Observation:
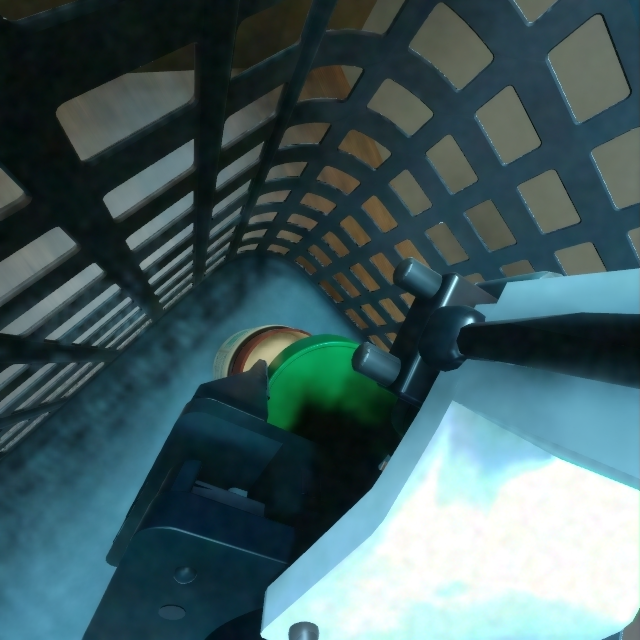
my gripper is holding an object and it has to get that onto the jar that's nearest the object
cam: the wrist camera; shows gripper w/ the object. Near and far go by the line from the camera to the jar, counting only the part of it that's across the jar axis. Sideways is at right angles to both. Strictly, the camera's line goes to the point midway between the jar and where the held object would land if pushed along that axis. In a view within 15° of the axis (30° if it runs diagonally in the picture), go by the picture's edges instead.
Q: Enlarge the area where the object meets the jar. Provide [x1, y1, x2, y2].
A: [190, 270, 430, 510]
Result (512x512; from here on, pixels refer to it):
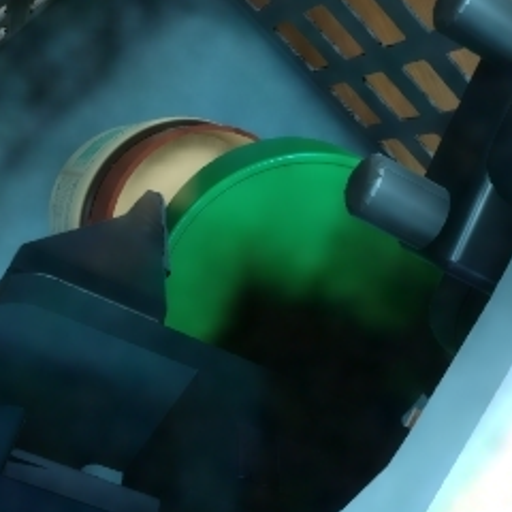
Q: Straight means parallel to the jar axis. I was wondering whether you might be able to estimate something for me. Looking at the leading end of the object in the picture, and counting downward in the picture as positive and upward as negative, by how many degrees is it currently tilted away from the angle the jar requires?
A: -14°
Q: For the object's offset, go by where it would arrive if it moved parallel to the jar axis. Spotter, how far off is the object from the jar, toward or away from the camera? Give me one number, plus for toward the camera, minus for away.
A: -9 mm
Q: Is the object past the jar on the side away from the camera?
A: Yes
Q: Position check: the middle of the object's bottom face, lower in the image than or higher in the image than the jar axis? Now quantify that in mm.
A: 4 mm lower
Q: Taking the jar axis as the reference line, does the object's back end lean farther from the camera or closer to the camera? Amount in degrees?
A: 12° closer
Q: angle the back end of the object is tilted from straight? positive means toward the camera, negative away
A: +12°
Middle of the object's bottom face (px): (286, 275)
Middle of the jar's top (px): (213, 232)
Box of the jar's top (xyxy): [103, 124, 306, 344]
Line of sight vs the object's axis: 23°
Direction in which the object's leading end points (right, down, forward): [-0.20, -0.07, 0.98]
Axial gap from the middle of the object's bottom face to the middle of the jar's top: 28 mm
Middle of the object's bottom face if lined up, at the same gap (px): (259, 246)
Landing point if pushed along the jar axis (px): (237, 258)
